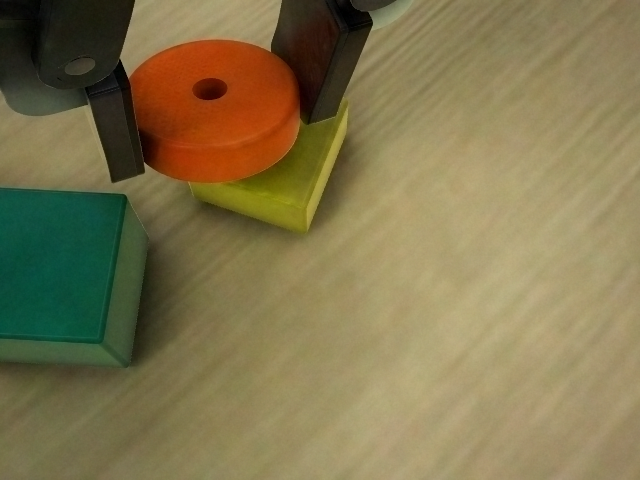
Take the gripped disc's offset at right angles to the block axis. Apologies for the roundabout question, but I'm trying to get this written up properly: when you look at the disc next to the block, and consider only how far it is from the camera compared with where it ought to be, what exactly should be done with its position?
Move it farther from the camera
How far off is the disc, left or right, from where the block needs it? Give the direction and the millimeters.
11.4 mm left
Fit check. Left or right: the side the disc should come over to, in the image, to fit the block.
Right
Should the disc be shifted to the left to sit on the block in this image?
No
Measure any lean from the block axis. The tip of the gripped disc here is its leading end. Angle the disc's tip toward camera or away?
away
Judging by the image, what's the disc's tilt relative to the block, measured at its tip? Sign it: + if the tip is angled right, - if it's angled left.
-3.9°
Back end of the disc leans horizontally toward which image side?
Right
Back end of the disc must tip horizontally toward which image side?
Left
